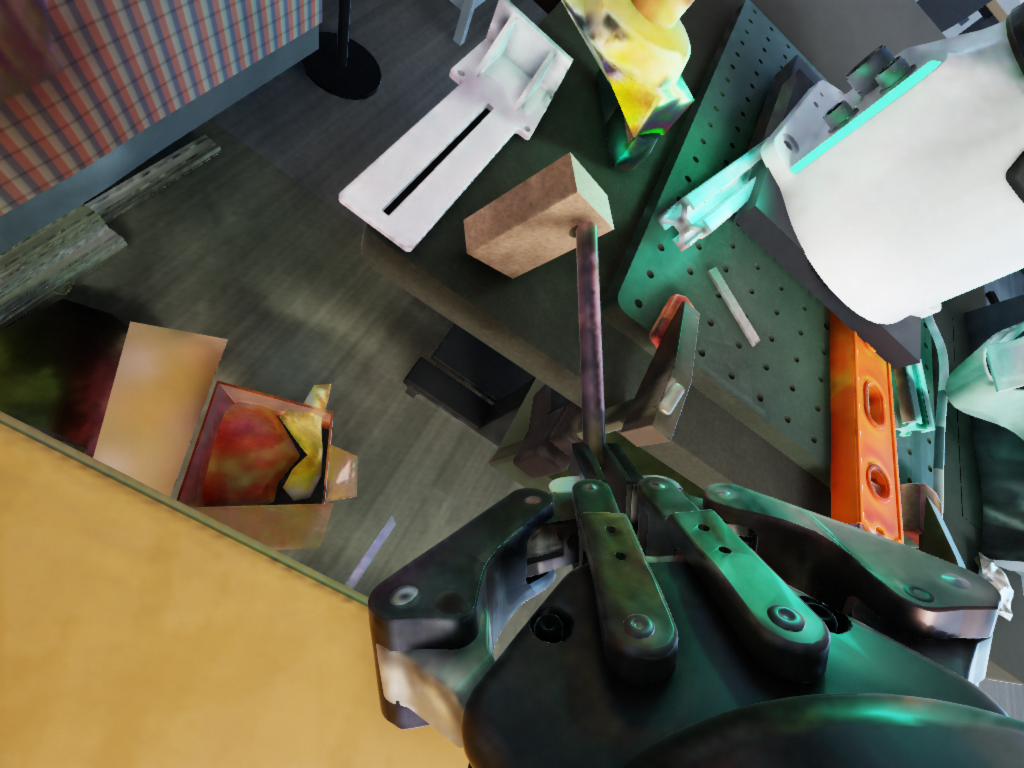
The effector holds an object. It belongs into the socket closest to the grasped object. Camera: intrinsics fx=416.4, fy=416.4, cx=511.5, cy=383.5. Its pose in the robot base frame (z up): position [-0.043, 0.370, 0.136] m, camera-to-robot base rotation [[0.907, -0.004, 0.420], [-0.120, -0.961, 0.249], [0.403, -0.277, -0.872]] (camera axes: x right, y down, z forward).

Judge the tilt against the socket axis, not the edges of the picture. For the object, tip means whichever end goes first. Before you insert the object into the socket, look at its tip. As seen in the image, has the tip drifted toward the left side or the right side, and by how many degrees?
The right side, 7.9 degrees

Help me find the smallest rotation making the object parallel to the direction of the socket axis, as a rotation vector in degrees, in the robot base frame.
[-9, 0, 3]

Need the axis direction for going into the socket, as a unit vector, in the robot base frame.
[0.00, 1.00, 0.00]

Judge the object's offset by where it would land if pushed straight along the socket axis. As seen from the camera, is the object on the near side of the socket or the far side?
near

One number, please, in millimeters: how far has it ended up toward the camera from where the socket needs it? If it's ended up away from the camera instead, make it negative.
+8.5 mm

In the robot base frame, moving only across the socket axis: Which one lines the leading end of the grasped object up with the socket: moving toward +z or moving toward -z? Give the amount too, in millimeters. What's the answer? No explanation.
8.7 mm -z

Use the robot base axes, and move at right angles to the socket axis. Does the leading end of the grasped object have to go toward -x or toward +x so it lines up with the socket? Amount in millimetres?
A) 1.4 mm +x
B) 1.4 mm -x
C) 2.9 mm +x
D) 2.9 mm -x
C

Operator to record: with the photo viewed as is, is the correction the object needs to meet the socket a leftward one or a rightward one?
Leftward

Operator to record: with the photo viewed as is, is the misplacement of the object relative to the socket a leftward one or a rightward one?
Rightward

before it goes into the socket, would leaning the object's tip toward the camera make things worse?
yes

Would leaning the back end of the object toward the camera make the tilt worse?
No

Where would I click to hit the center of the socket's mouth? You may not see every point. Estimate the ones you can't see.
[580, 231]

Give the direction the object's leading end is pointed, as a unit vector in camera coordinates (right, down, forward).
[-0.01, -0.99, 0.13]

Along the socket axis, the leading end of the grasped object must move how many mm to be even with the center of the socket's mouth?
3.3 mm

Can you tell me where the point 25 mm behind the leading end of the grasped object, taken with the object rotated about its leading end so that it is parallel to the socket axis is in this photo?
[596, 275]

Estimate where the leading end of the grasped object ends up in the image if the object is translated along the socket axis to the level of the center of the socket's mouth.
[585, 218]
